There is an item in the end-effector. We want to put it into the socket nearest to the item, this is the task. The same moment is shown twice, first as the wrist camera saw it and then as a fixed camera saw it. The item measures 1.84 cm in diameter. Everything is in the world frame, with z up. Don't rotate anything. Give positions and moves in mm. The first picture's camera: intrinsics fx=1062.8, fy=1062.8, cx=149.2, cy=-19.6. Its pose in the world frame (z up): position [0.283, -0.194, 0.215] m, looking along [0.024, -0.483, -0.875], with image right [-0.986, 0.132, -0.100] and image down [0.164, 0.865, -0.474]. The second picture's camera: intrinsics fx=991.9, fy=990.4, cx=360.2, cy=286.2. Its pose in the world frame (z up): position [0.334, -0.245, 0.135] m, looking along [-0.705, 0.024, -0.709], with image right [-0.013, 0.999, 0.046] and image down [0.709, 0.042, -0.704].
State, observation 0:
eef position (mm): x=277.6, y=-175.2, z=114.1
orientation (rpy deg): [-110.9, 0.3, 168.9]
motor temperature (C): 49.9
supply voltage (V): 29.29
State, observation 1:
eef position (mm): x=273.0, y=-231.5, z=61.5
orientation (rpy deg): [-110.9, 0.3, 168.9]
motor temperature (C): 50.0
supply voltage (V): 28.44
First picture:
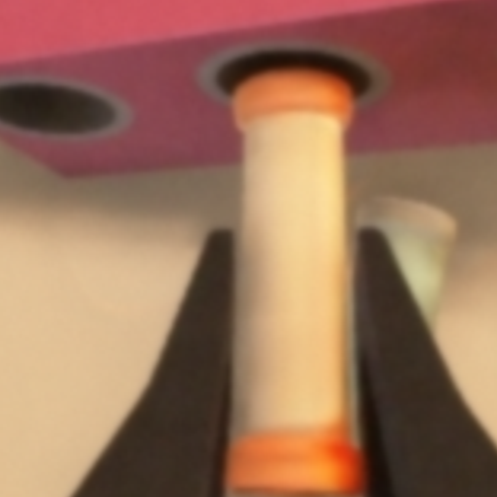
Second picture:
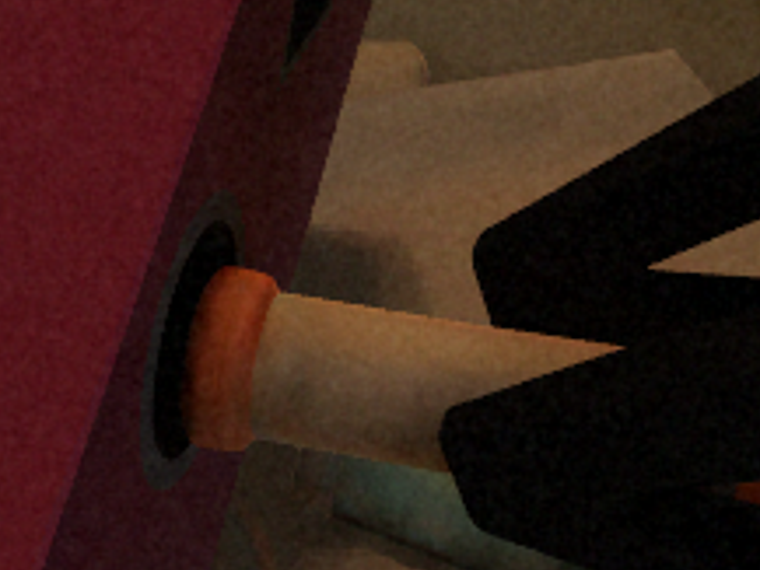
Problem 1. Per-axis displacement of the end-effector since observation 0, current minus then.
x=-4.6, y=-56.3, z=-52.6
